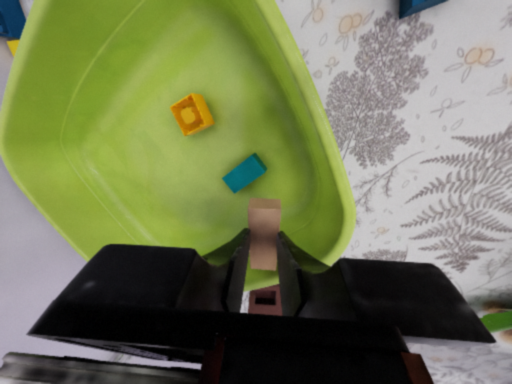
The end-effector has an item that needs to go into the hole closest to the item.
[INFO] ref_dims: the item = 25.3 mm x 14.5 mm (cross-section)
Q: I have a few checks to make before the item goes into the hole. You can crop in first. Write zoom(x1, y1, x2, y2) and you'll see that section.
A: zoom(170, 170, 350, 350)
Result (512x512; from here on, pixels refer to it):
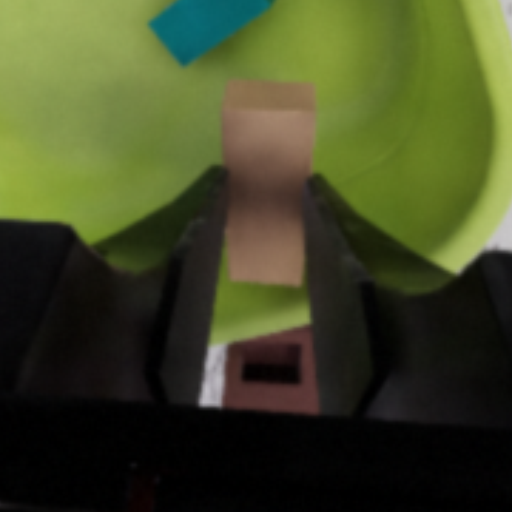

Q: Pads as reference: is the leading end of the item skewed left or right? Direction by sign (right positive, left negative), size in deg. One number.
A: 0

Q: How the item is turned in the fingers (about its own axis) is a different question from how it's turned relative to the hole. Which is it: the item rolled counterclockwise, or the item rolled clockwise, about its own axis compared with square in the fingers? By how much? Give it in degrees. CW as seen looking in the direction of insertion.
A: 2° clockwise

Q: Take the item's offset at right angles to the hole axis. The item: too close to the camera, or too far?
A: Too far

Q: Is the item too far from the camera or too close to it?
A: Too far from the camera, by 5.2 mm.

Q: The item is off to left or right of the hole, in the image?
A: Left

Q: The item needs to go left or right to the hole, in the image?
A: Right

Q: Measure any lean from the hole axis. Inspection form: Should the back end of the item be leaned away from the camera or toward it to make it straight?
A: The back end should be leaned 8° toward the camera.

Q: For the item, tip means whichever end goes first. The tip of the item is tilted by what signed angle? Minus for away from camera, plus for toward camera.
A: +8°

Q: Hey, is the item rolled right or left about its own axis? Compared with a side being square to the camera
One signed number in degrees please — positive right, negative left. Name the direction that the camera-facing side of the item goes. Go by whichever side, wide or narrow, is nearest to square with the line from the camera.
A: -3
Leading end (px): (266, 265)
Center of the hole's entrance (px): (270, 361)
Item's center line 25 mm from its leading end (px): (267, 218)

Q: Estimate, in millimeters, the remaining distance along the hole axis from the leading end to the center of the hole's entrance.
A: Can't tell exactly at this size: roughly 64 to 91 mm. A closer look would help.
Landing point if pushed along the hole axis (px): (264, 348)
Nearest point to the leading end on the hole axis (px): (274, 280)
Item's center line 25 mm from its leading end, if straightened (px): (266, 227)
